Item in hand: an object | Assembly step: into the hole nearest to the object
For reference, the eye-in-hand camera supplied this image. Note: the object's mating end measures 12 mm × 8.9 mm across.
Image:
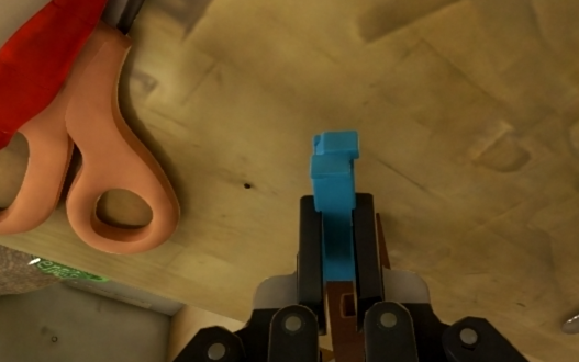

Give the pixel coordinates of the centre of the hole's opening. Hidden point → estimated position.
(358, 304)
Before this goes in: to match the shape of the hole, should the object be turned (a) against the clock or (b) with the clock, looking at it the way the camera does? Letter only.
a
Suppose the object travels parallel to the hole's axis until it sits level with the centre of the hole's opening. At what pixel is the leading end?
(346, 311)
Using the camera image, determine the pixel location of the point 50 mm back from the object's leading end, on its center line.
(332, 165)
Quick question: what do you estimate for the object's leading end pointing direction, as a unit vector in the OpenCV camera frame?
[0.08, 0.67, 0.74]
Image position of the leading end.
(341, 271)
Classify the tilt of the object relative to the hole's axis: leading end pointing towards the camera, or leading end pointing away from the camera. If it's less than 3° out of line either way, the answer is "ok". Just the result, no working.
ok
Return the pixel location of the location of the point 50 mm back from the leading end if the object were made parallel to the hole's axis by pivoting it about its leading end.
(328, 169)
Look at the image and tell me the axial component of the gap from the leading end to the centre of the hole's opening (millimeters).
28 mm
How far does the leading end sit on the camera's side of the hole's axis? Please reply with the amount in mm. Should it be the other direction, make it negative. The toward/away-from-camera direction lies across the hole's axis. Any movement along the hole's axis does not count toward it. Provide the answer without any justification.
3
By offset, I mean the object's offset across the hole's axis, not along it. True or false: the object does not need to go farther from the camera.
False
